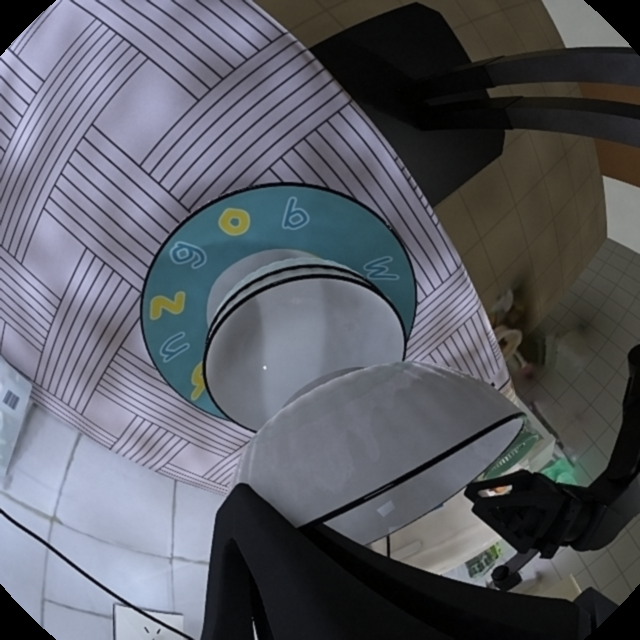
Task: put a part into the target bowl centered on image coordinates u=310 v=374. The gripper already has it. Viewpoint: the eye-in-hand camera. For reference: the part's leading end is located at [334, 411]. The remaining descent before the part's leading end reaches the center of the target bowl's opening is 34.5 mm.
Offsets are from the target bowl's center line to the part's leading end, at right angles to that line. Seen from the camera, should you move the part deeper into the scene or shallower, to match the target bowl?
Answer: Deeper

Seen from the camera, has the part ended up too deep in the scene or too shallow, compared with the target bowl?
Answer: Too shallow

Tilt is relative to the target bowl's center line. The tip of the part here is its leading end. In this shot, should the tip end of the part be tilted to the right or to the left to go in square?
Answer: It should be tilted to the right.

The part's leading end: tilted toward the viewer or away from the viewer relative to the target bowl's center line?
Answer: toward

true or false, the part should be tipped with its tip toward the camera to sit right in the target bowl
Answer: false

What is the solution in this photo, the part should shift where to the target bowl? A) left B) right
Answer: A
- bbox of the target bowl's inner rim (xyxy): [205, 278, 404, 436]
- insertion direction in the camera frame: [-0.24, -0.51, 0.83]
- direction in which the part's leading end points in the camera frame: [-0.36, -0.56, 0.75]
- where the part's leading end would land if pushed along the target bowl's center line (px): [317, 363]
